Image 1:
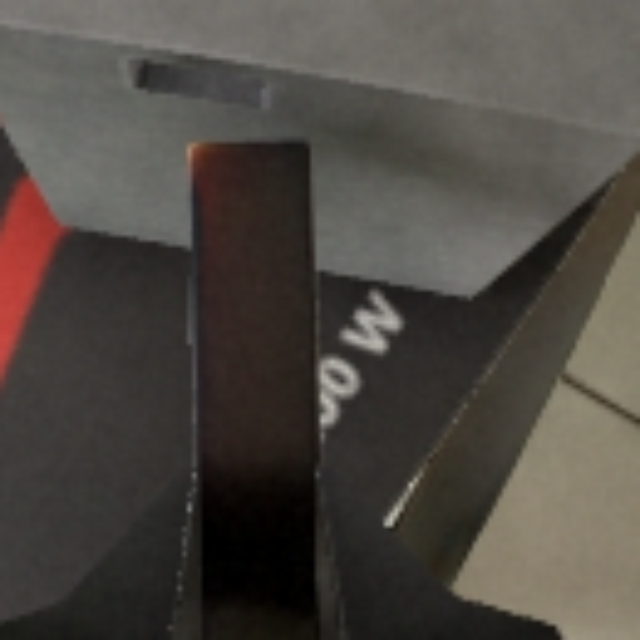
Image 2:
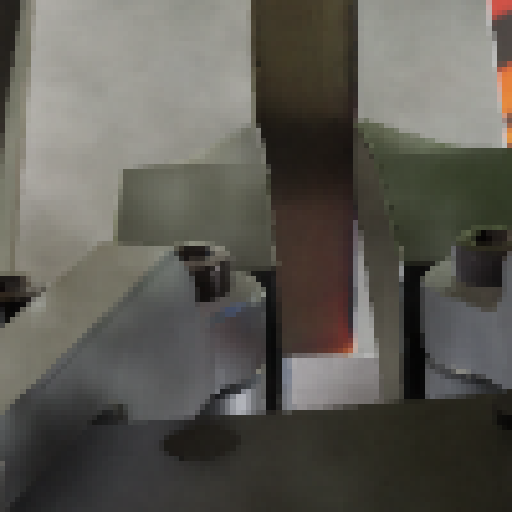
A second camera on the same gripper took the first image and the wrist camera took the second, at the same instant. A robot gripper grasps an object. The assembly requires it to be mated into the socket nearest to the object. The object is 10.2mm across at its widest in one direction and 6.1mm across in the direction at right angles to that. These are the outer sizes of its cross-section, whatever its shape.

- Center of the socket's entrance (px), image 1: [201, 85]
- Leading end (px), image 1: [249, 147]
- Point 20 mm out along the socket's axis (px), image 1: [156, 320]
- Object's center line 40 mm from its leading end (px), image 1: [259, 630]
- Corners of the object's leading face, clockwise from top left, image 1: [187, 139], [311, 136], [308, 156], [190, 158]
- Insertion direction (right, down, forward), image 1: [0.18, -0.98, 0.12]
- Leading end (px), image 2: [308, 337]
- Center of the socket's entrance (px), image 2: [345, 384]
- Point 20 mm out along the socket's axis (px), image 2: [385, 266]
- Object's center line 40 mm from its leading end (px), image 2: [304, 74]
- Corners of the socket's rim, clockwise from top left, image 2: [290, 351], [397, 360], [401, 417], [292, 408]
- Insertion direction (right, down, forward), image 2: [-0.14, 0.76, 0.64]
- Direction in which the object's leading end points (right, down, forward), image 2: [0.05, 0.77, 0.64]
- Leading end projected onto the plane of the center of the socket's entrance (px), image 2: [301, 358]
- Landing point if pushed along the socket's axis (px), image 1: [257, 105]
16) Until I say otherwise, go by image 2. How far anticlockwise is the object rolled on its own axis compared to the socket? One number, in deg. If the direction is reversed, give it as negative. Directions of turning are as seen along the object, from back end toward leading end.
1
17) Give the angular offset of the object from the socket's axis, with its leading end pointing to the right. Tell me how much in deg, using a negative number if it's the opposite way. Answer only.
11
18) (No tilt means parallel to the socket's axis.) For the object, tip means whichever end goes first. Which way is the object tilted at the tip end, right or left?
Right
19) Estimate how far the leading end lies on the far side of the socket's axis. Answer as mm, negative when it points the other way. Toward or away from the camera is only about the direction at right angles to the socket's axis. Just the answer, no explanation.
1.5
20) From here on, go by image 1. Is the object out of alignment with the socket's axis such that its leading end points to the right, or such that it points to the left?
Left
